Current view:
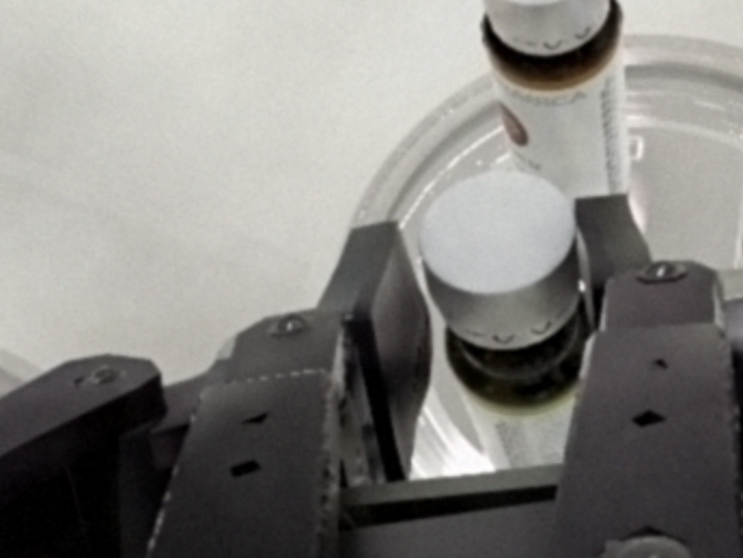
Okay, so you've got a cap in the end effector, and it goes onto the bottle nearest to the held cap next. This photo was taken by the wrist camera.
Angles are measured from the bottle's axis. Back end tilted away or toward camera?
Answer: away
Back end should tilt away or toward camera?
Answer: toward
